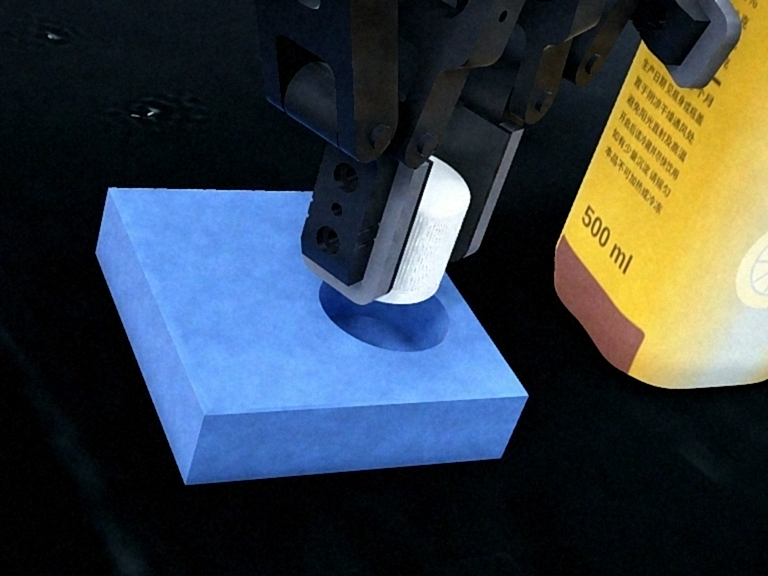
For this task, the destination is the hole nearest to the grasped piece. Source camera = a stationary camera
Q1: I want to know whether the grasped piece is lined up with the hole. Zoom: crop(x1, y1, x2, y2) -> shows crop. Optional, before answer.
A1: crop(180, 120, 460, 400)
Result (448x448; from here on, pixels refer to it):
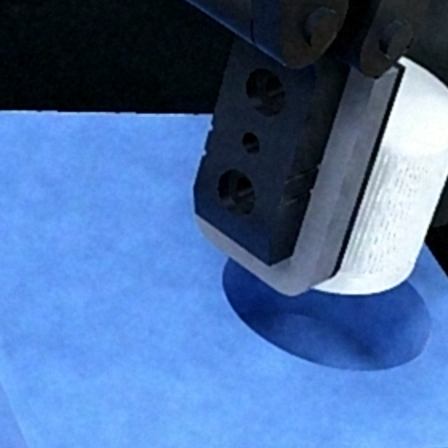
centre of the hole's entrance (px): (328, 300)
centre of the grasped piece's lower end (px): (320, 233)
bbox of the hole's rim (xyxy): [222, 235, 431, 371]
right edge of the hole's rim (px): (431, 336)
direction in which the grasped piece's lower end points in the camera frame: [-0.27, 0.79, 0.55]
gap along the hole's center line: 8.1 mm
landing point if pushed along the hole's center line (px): (305, 277)
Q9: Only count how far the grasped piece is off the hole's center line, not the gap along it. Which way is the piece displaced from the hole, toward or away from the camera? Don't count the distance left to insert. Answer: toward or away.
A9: away
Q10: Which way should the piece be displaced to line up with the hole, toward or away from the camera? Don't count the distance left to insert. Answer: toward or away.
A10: toward
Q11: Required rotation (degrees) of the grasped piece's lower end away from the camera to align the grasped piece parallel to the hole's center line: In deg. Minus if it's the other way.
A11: 0
